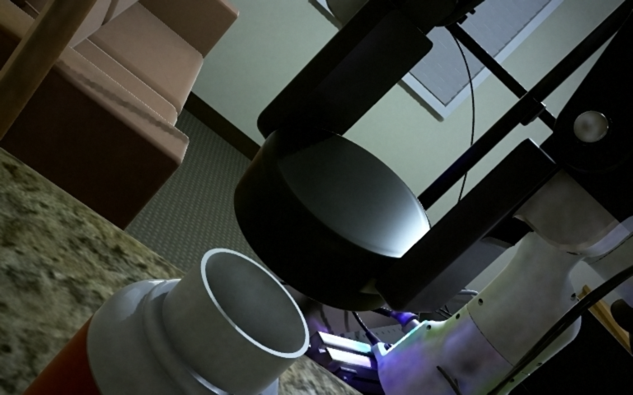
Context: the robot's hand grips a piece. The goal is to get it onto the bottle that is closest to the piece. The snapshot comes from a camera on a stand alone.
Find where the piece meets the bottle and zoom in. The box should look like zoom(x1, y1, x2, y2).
zoom(120, 75, 440, 395)
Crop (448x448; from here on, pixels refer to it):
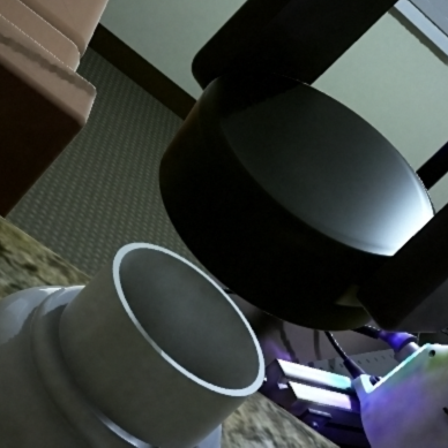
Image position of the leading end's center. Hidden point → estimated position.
(276, 225)
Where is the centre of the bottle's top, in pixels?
(191, 315)
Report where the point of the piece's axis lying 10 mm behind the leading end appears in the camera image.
(312, 179)
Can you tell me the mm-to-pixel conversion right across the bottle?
6.2
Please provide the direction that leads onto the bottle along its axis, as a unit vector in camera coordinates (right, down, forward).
[-0.67, 0.69, 0.28]
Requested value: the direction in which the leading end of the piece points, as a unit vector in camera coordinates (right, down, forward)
[-0.52, 0.70, 0.50]
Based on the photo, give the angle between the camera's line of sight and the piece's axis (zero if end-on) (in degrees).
58°
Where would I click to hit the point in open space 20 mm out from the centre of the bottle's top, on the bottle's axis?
(274, 232)
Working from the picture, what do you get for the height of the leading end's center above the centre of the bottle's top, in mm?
22.5 mm
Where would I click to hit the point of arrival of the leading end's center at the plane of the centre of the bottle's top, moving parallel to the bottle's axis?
(180, 321)
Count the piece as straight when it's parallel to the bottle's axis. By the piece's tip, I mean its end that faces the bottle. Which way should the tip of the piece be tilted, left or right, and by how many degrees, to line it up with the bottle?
Left, 6 degrees
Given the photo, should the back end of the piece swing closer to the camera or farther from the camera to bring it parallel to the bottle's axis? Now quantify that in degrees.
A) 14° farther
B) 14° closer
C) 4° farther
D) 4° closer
A
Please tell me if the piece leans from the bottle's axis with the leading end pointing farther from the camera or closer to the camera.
Farther
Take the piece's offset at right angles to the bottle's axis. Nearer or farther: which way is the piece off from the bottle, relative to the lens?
Nearer
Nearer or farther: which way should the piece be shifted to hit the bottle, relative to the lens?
Farther
